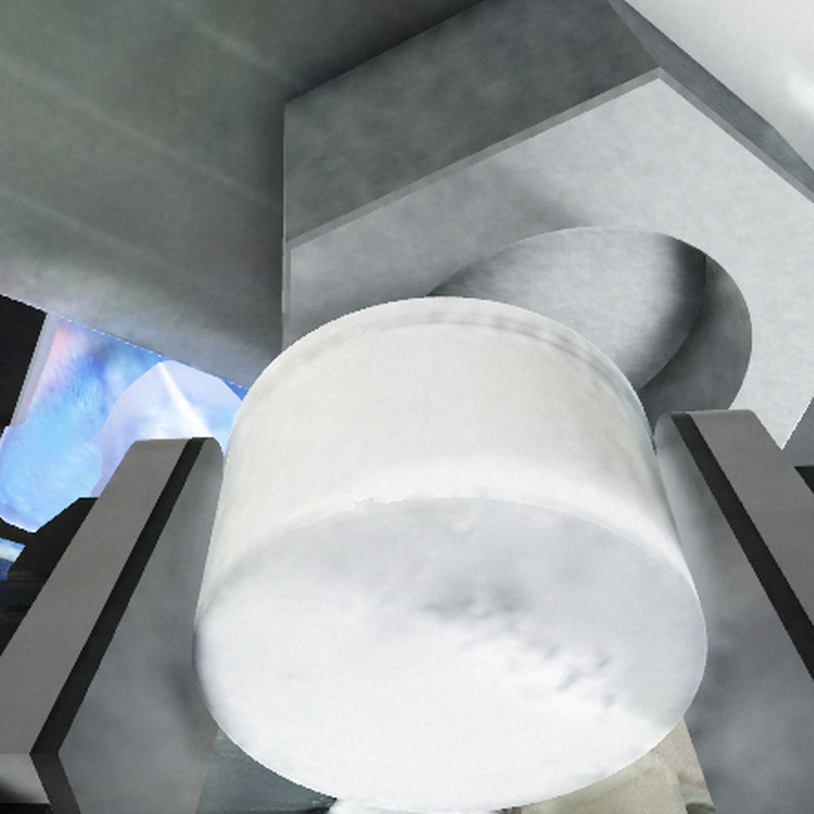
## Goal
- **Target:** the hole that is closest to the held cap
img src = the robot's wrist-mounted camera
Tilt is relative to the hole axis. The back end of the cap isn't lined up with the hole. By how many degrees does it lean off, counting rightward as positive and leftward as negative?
-4°
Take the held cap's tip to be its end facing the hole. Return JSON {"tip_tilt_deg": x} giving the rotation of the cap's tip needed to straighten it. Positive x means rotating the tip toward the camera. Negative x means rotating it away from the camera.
{"tip_tilt_deg": 8}
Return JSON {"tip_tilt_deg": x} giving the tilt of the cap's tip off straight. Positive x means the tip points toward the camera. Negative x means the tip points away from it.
{"tip_tilt_deg": -8}
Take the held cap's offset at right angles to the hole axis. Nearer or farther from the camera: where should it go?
farther
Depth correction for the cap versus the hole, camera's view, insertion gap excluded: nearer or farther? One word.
farther
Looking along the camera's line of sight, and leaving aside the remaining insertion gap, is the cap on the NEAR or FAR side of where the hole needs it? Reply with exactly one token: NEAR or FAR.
NEAR
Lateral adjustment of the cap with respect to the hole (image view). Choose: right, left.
Right
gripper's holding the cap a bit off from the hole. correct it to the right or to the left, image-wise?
to the right
